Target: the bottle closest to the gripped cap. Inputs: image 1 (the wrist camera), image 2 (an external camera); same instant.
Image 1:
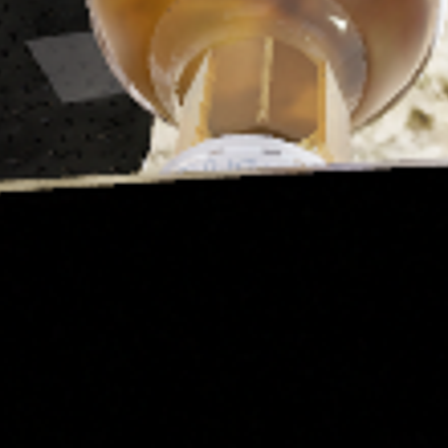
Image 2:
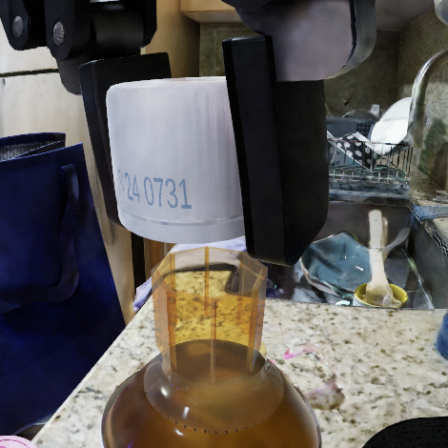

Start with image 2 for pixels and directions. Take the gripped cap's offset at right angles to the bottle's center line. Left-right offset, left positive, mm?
2.8 mm

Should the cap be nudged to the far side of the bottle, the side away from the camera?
Yes

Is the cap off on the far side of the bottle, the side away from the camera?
No

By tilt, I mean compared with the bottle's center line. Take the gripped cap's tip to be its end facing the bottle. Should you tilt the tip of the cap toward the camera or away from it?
toward

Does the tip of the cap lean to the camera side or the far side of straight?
It leans to the far side, by 4°.
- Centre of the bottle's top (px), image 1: (258, 193)
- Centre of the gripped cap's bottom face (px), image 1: (250, 238)
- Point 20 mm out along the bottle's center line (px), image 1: (249, 290)
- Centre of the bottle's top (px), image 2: (210, 269)
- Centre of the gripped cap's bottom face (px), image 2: (197, 208)
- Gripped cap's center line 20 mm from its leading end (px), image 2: (192, 105)
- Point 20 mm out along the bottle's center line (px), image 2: (211, 181)
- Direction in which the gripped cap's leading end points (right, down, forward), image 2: [0.03, 0.96, 0.28]
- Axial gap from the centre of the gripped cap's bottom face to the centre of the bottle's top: 15.5 mm
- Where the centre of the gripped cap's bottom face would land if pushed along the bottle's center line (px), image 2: (196, 277)
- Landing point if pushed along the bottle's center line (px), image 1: (257, 166)

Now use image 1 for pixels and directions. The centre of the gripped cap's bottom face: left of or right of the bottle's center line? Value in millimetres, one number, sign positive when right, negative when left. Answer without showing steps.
-0.5
